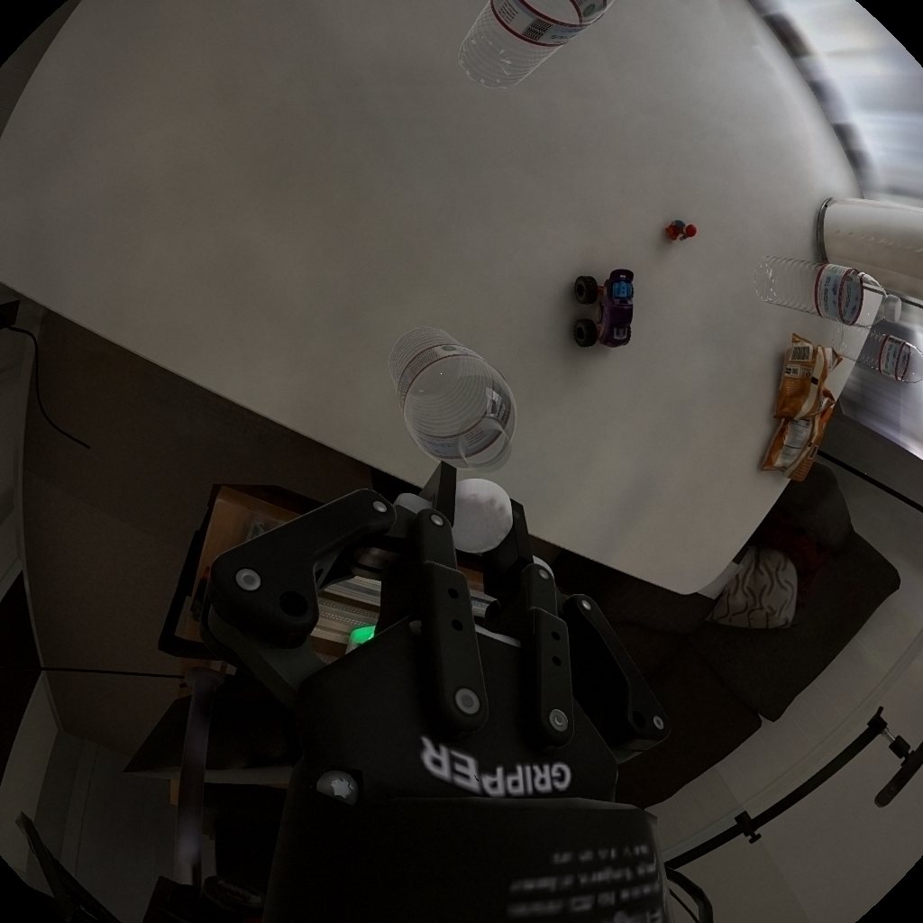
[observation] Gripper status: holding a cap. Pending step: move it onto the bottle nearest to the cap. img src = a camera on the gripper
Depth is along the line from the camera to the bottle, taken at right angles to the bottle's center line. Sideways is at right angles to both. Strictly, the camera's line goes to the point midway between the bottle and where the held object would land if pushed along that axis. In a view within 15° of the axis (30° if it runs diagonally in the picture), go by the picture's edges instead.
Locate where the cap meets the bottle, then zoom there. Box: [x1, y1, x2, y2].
[360, 360, 570, 570]
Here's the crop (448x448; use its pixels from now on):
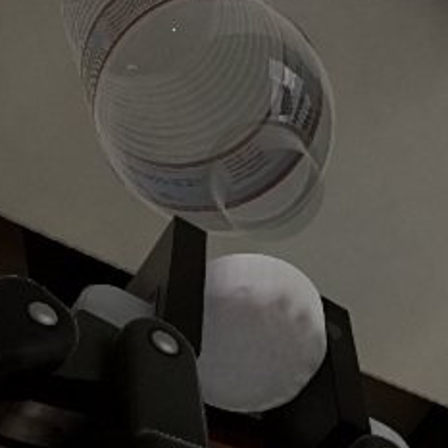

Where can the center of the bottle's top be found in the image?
x=275, y=196

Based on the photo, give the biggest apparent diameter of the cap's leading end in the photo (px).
154

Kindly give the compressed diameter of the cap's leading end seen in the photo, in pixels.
127

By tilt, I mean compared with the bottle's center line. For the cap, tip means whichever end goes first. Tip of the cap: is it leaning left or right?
Right.

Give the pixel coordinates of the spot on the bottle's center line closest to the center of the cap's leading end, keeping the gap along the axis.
x=327, y=271

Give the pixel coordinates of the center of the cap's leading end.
x=246, y=318

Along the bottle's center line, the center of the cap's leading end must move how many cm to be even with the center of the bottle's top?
3.21 cm

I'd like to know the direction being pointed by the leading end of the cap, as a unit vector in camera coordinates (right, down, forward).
[0.01, -0.46, 0.89]

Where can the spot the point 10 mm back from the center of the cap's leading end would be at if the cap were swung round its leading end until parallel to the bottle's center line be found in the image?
x=261, y=349

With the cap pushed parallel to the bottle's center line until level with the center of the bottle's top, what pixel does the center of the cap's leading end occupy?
x=205, y=237

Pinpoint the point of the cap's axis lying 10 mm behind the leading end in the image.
x=247, y=350
